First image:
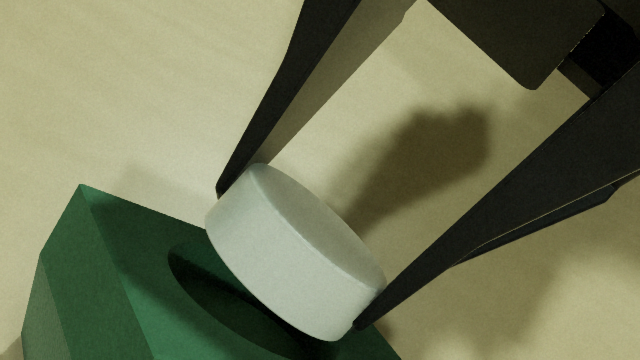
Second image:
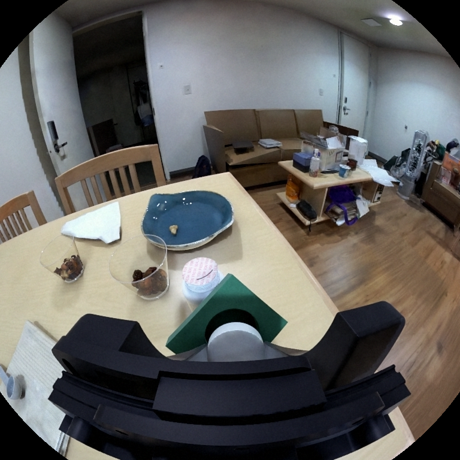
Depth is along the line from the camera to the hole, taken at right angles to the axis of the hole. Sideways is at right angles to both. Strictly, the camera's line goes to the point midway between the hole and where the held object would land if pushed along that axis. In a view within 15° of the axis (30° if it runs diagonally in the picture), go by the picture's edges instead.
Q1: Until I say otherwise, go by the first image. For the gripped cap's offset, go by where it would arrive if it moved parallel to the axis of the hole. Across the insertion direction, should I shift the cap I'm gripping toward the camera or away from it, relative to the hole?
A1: I should shift it toward the camera.
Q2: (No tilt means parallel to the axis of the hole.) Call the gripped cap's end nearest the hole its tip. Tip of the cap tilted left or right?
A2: Left
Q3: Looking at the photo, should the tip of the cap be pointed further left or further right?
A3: It should be pointed further right.
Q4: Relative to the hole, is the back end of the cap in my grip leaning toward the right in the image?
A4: Yes
